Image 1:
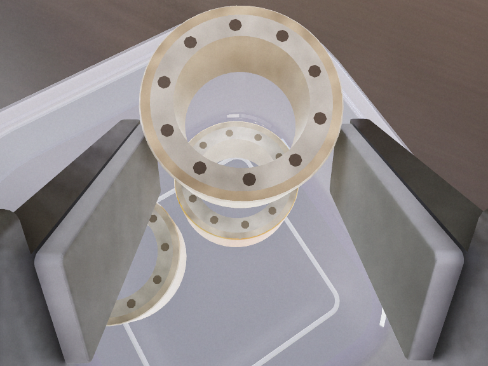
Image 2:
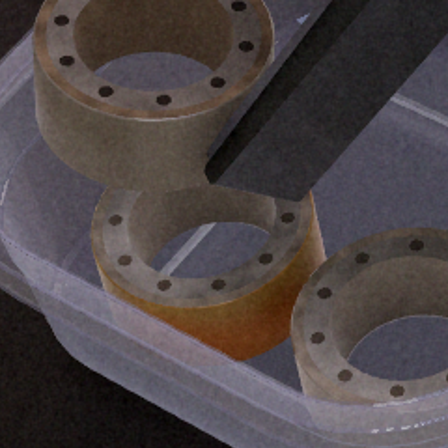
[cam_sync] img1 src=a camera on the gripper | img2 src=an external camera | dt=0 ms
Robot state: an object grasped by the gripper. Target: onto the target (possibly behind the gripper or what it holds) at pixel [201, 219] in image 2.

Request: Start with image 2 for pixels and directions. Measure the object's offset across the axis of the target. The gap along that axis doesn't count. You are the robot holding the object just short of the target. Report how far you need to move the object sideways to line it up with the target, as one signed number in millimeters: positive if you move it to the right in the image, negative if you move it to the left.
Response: +3.0 mm
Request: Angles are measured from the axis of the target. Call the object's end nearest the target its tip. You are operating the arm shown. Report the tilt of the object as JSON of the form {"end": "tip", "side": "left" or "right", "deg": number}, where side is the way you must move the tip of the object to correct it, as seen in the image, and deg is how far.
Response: {"end": "tip", "side": "right", "deg": 10}
